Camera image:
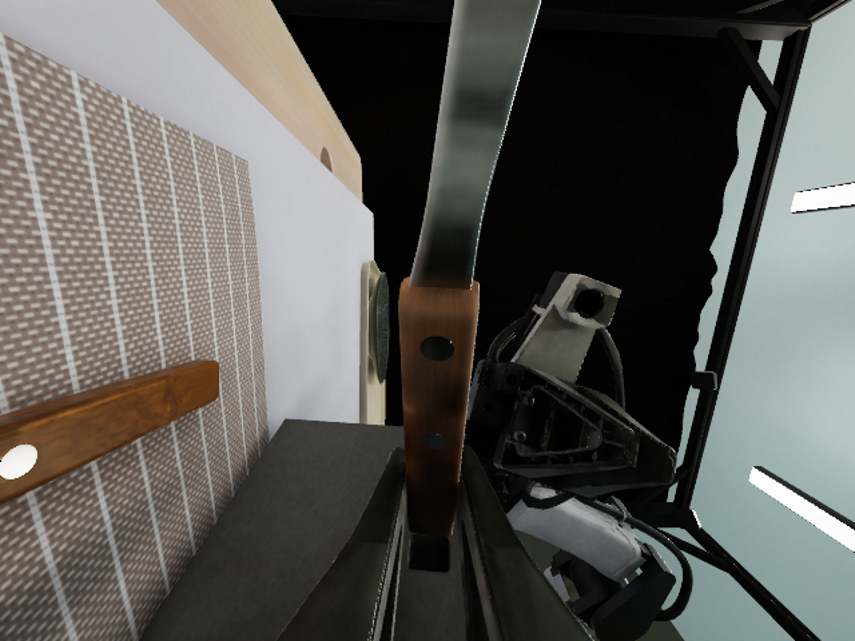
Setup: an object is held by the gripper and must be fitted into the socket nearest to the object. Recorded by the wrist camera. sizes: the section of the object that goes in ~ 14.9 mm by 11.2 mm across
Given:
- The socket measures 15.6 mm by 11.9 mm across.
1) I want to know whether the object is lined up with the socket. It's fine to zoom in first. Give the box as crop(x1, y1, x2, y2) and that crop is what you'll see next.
crop(330, 411, 560, 641)
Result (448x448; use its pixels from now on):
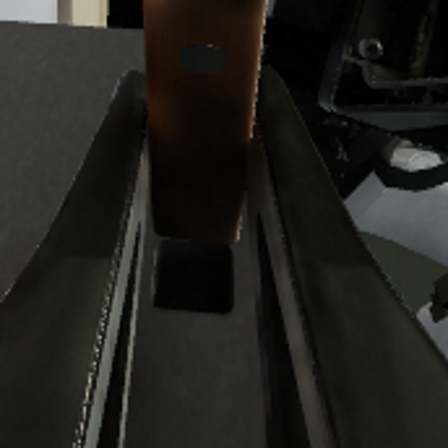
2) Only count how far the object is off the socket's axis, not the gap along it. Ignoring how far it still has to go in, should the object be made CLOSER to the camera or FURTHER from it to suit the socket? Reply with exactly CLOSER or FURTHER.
CLOSER
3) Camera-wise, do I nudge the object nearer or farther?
nearer
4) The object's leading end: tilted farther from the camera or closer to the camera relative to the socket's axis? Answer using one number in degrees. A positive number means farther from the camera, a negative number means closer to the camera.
12
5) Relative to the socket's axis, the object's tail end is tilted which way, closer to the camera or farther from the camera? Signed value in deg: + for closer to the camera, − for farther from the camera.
12
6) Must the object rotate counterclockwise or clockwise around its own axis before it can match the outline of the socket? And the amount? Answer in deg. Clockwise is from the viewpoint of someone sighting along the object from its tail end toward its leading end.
counterclockwise, 2°
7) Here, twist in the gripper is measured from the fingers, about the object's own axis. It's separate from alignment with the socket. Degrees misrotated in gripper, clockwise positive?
+5°
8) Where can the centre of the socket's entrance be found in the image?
[192, 275]
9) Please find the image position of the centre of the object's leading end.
[197, 211]
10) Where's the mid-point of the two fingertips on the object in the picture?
[198, 92]
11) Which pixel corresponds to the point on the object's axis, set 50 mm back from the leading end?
[207, 62]
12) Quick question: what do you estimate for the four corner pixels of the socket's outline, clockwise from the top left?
[156, 238], [233, 245], [233, 315], [148, 307]
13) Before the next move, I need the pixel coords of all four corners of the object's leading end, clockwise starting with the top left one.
[162, 175], [237, 184], [234, 250], [154, 239]
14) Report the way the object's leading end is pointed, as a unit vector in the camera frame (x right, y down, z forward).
[-0.02, 0.78, 0.62]
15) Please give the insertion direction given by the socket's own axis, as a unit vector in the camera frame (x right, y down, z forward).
[-0.03, 0.90, 0.44]
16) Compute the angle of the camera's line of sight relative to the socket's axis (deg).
27°
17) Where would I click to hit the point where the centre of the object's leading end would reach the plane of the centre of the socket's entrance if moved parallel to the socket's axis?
[193, 271]
